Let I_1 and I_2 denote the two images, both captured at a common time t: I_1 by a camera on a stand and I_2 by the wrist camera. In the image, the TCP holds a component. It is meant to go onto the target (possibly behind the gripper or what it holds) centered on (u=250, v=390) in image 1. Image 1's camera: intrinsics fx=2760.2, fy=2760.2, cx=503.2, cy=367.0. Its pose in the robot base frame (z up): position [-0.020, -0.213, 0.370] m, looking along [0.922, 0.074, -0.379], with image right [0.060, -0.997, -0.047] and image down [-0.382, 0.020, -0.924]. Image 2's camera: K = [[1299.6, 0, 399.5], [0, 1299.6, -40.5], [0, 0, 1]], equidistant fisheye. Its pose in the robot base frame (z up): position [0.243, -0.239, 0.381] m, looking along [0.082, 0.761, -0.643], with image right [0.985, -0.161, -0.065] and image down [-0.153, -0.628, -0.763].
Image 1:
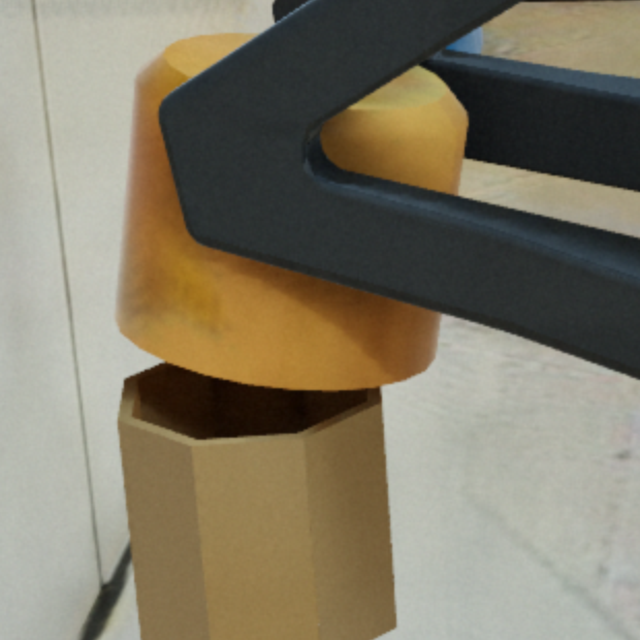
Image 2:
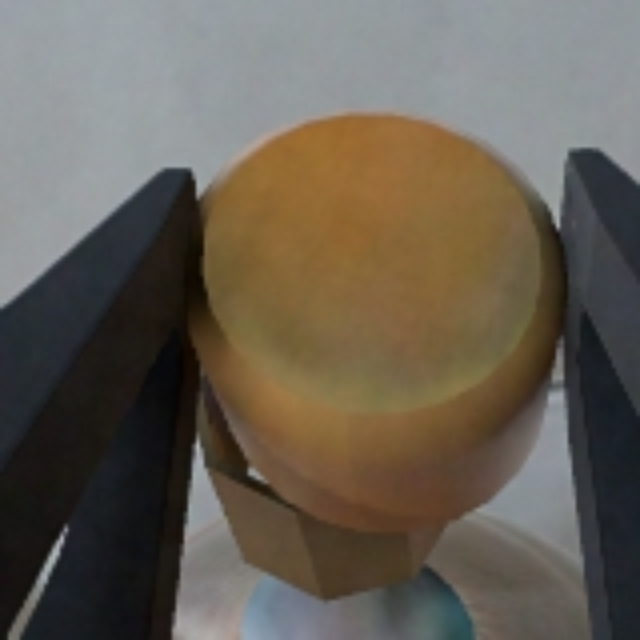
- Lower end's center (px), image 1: x=276, y=331
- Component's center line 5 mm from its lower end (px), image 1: x=282, y=286
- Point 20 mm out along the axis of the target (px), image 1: x=234, y=205
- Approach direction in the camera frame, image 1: [0.05, 0.92, 0.38]
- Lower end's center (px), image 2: x=384, y=378
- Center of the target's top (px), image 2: x=316, y=391
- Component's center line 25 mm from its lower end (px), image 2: x=389, y=274
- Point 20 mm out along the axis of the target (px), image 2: x=291, y=282
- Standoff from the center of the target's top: 3 mm
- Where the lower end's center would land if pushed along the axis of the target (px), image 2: x=387, y=394
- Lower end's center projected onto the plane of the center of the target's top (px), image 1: x=279, y=362
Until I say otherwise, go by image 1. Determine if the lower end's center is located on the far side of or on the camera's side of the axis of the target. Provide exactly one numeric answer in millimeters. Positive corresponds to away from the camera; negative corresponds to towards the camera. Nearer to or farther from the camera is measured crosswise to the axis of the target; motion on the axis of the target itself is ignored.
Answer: 7
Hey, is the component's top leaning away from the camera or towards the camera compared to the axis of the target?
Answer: Away
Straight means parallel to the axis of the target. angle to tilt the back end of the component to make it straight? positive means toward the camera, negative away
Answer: +2°
